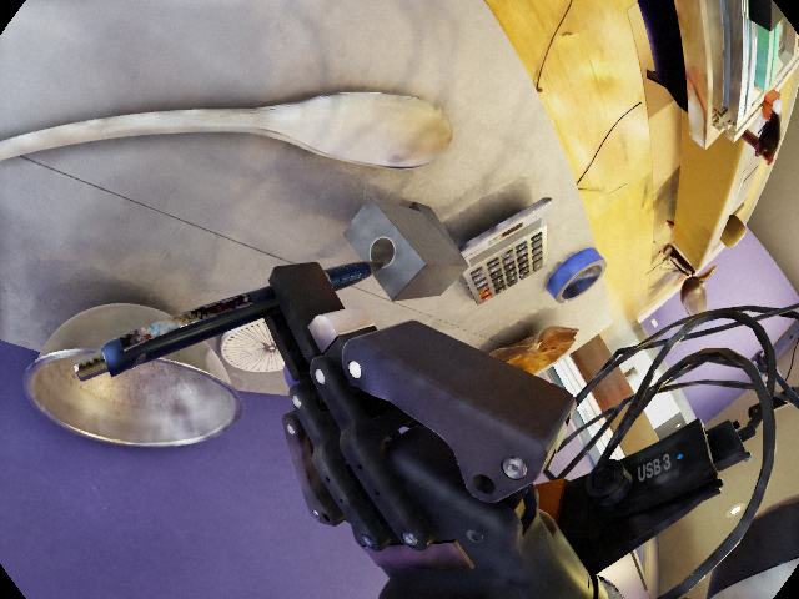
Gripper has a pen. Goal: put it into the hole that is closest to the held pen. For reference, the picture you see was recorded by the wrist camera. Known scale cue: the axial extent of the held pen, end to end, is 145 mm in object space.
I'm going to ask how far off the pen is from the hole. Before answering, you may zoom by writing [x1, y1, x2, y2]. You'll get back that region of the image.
[320, 170, 450, 300]
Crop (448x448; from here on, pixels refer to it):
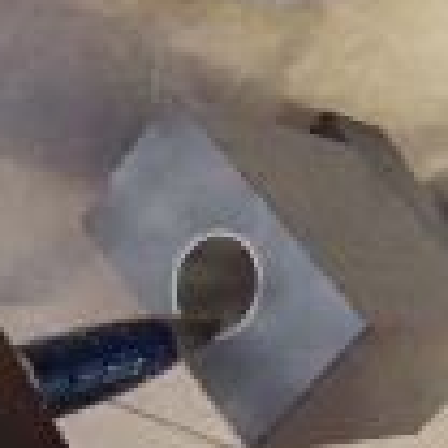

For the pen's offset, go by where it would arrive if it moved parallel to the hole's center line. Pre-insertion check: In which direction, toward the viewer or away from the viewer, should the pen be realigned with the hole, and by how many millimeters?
Away from the viewer, 6 mm

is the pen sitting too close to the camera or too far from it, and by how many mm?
too close to the camera, 6 mm

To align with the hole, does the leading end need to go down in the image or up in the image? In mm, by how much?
6 mm up

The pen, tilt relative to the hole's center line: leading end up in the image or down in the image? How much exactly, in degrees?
12° up

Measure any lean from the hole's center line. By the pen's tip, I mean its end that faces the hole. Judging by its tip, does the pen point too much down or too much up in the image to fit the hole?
up
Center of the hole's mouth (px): (215, 285)
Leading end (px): (214, 326)
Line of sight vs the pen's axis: 40°
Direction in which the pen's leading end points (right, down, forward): [0.57, -0.27, 0.78]
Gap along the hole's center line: 8 mm
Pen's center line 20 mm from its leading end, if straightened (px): (127, 323)
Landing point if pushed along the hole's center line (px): (244, 327)
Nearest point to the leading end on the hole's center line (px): (184, 282)
